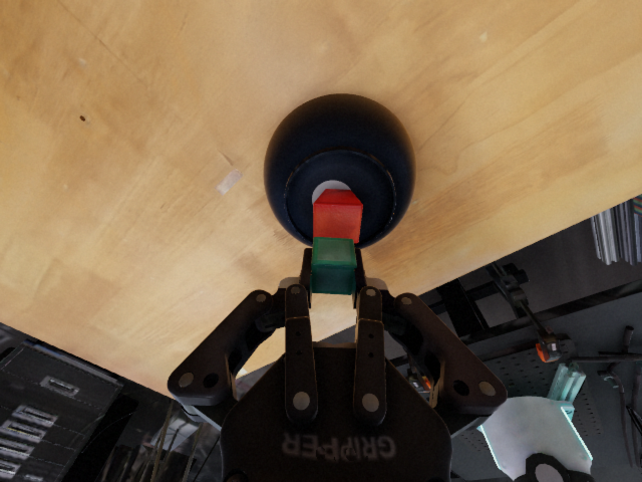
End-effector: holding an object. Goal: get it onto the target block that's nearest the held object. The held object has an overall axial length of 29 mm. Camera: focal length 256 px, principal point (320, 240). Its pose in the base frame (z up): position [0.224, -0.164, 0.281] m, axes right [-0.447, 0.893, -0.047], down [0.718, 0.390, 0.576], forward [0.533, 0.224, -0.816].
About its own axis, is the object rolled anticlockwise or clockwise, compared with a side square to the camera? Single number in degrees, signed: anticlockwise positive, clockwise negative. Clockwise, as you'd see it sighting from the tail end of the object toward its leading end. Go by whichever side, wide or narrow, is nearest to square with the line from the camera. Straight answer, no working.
-5
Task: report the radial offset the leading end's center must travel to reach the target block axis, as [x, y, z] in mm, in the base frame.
[-4.2, 2.0, 0.0]
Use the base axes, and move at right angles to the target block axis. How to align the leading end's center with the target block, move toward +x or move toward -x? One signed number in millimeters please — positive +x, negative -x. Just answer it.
-4.2
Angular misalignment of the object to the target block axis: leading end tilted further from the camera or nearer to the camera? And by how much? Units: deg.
1° nearer
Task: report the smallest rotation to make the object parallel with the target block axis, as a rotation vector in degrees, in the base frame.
[2, 0, 0]
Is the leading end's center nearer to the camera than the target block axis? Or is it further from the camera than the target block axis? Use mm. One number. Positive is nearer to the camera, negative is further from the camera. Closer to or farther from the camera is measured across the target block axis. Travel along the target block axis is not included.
-2.8
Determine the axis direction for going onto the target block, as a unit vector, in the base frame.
[0.00, 0.00, -1.00]
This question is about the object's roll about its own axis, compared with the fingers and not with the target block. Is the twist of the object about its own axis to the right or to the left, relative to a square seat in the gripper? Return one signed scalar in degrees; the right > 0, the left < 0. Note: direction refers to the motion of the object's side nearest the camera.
+3
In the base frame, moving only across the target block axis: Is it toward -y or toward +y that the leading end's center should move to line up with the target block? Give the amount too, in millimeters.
2.0 mm +y
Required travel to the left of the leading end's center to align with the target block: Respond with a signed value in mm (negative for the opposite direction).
-3.7
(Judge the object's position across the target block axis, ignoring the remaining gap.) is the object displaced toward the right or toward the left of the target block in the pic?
toward the left
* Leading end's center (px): (332, 252)
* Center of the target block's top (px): (337, 224)
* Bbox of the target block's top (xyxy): [313, 203, 363, 244]
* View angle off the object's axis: 39°
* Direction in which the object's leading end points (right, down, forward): [0.02, -0.59, 0.81]
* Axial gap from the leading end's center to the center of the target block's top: 34.1 mm
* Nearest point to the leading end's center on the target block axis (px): (337, 249)
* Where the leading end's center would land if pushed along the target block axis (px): (332, 227)
